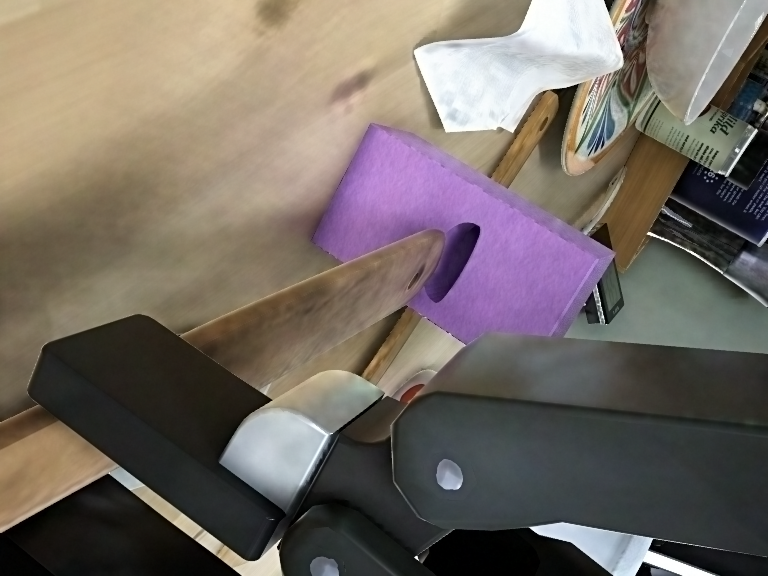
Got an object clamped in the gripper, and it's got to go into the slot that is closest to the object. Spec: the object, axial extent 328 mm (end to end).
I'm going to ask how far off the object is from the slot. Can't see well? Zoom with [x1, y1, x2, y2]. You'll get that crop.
[190, 70, 540, 420]
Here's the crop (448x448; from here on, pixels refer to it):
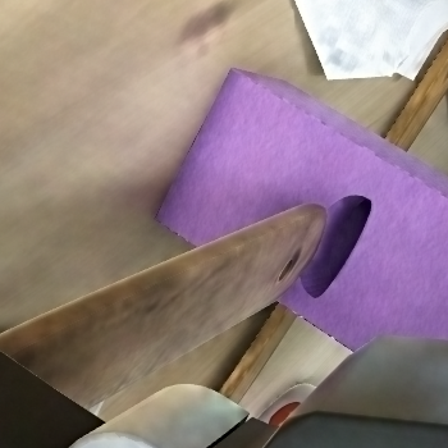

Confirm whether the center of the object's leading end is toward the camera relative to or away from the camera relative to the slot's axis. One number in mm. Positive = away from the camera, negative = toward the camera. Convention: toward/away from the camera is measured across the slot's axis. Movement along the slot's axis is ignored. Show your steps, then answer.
Leading end at (298, 244), slot at (331, 243)
Gap along the axis ≈ 2.1 mm
Pushed straight in, it lands at (301, 243)
Its miss has a component of 29.8 px away from the camera
Scale that way ≈ 3.68 px/mm
Offset = 29.8 / 3.68 = 8.1 mm
Final answer: 8.1

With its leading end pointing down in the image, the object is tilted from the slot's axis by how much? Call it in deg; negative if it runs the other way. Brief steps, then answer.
Leading end at (298, 244)
50 mm back along its center line: (227, 277)
If it were straight, that would be at (215, 256)
The difference has a component of 22.5 px down in the image
At about 4.71 px/mm, that's 22.5 / 4.71 = 4.8 mm
Its rear end leans asin(4.8 / 50) = 6° that way, so its leading end points up in the image
Final answer: -6

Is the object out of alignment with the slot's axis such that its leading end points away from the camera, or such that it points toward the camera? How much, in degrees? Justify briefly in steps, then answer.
If it were straight, the object would be seen about 21° from end-on
It's seen about 19° from end-on
Its rear end leans 21 - 19 = 2° toward the camera, so its leading end points away from the camera
Final answer: 2 degrees away
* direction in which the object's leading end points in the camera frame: [0.34, -0.17, 0.92]
